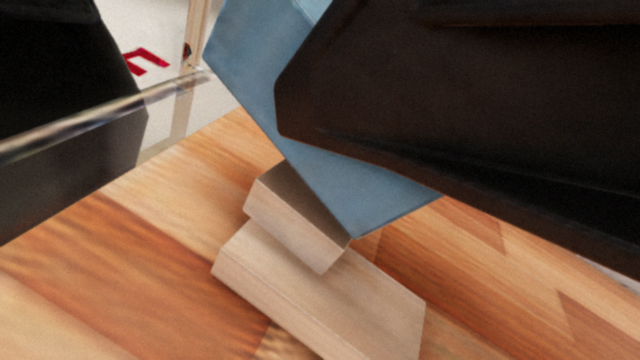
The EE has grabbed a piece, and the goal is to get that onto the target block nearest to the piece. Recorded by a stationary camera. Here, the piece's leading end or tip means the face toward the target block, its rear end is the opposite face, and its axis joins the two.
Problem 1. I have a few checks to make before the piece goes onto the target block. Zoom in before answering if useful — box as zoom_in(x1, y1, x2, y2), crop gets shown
zoom_in(100, 0, 460, 360)
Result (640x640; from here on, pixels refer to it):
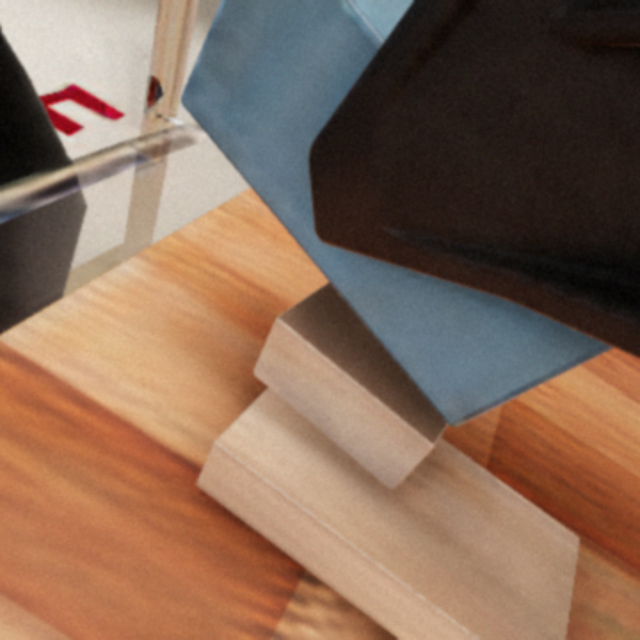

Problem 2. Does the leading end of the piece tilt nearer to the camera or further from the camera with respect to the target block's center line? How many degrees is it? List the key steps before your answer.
Leading end at (366, 237)
10 mm back along its center line: (403, 198)
If it were straight, that would be at (392, 186)
The difference has a component of 2.6 px nearer to the camera
At about 3.07 px/mm, that's 2.6 / 3.07 = 0.8 mm
Its rear end leans asin(0.8 / 10) = 5° that way, so its leading end points further from the camera
Final answer: Further, 5°

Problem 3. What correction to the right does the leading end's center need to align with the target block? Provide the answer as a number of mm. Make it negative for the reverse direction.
12.6

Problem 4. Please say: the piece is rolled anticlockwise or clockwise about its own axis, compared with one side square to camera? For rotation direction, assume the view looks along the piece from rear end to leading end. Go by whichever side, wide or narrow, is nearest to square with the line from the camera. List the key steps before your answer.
Across its leading end, its midline runs from (246, 92) to (485, 381)
Square to the camera, that would run from (223, 97) to (495, 363)
So it's rolled about 10° clockwise
Final answer: Clockwise

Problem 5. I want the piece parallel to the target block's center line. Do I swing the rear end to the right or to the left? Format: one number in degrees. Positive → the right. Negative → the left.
-13

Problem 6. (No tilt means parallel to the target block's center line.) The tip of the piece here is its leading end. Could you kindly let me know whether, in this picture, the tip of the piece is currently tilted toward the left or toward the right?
The tip is tilted toward the left.

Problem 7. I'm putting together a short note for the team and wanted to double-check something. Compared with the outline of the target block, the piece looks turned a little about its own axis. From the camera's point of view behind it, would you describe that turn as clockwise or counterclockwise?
Clockwise

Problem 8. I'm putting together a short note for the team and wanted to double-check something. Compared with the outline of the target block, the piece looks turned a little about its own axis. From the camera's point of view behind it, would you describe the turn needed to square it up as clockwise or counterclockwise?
Counterclockwise

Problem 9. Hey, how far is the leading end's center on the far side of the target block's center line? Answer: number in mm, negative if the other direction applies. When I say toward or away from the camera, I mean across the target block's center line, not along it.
6.1
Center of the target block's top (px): (399, 333)
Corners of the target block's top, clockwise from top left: (273, 316), (373, 248), (500, 346), (436, 449)
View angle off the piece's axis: 53°
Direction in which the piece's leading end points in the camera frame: [-0.58, 0.47, 0.66]
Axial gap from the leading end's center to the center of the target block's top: 8.7 mm
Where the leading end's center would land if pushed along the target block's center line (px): (346, 275)
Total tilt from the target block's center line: 14°
